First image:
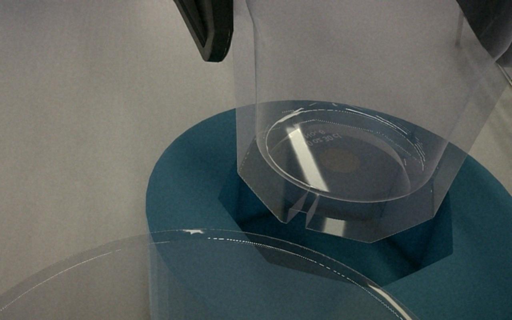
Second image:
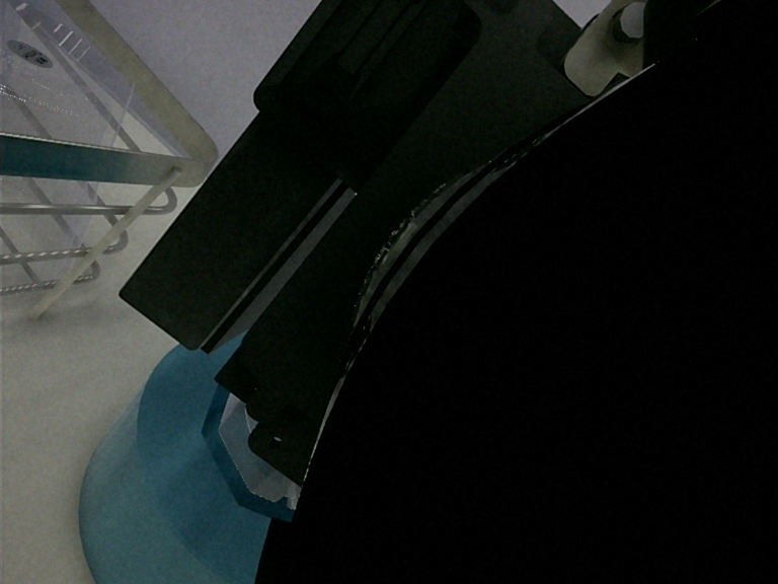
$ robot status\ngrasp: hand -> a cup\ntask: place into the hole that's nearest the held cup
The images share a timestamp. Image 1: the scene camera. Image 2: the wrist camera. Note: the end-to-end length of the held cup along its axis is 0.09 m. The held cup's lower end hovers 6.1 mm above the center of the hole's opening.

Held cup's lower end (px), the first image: (337, 172)
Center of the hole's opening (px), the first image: (337, 194)
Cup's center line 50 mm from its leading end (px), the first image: (371, 26)
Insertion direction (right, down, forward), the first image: [-0.09, 0.80, 0.59]
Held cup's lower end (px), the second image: (292, 436)
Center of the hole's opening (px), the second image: (288, 438)
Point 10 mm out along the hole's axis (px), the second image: (301, 425)
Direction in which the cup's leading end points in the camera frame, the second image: [-0.64, 0.66, 0.39]
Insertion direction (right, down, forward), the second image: [-0.65, 0.66, 0.38]
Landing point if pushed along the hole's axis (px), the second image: (283, 443)
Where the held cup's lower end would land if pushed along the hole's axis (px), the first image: (334, 186)
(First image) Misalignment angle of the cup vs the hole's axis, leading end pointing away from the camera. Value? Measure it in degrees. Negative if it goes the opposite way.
-1
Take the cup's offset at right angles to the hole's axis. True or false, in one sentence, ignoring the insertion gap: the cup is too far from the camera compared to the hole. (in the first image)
True, it is too far from the camera.
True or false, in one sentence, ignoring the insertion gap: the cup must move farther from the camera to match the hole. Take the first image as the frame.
False, it must not move farther from the camera.
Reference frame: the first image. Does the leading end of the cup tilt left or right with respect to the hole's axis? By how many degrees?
0°
